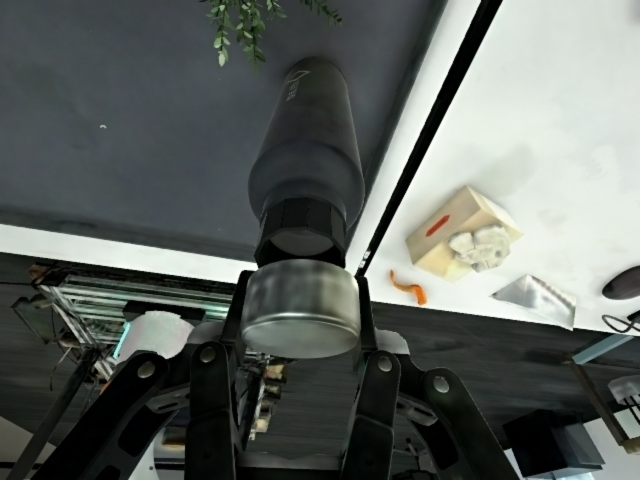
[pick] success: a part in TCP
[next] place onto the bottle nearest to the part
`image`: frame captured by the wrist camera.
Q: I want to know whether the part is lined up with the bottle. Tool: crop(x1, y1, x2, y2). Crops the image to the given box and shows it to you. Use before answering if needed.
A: crop(160, 130, 370, 340)
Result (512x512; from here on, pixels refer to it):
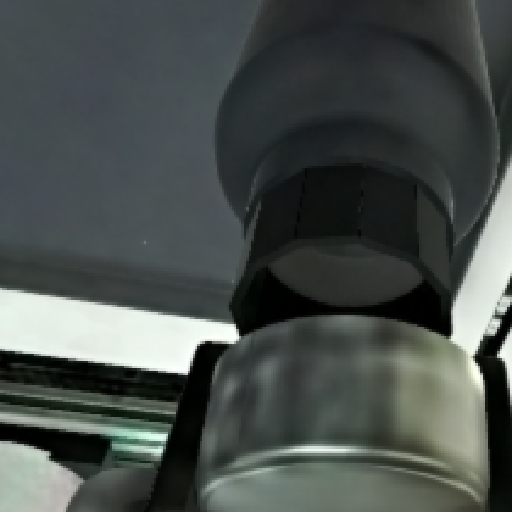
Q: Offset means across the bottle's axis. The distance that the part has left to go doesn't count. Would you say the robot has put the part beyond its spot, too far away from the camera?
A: Yes
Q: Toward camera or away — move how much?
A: 5 mm toward the camera.
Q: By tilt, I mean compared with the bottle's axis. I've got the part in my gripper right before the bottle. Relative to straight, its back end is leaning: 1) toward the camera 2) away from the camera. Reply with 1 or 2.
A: 2
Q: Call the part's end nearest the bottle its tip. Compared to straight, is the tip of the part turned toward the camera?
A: Yes
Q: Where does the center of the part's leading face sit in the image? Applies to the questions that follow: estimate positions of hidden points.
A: (349, 388)
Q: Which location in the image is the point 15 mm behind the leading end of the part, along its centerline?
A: (345, 465)
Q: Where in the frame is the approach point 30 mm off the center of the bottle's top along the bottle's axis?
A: (331, 455)
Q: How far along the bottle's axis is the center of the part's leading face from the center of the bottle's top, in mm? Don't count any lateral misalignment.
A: 12 mm
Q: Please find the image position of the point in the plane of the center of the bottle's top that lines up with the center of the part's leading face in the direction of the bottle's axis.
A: (352, 339)
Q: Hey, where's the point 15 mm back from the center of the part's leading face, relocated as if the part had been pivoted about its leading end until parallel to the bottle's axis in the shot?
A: (344, 459)
